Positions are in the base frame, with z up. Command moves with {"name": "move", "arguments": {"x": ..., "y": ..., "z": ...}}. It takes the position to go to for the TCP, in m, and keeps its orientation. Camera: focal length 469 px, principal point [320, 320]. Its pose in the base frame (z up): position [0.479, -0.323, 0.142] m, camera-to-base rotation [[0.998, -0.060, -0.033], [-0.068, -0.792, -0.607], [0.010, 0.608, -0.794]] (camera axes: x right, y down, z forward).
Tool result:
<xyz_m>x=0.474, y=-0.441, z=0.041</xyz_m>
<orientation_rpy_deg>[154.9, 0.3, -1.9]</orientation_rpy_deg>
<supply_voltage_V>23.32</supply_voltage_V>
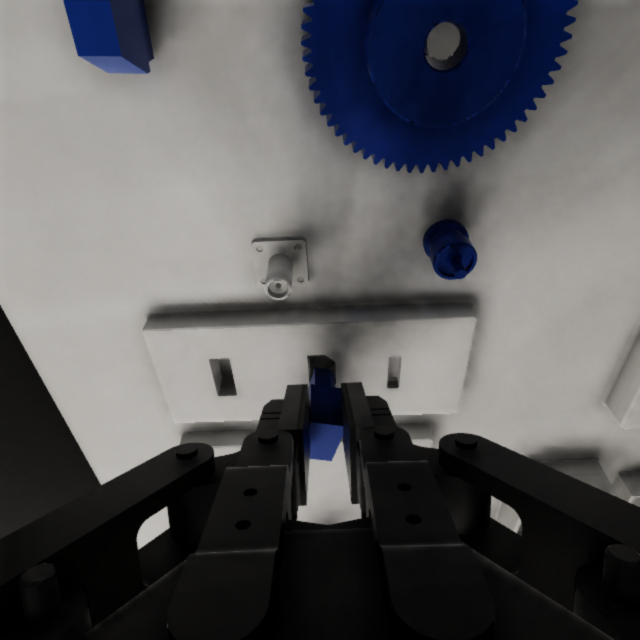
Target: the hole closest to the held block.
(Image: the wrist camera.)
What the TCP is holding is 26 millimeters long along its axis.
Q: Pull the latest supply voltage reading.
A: 23.32 V
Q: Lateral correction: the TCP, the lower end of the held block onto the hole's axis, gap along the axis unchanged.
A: {"name": "move", "arguments": {"x": 0.475, "y": -0.437, "z": 0.041}}
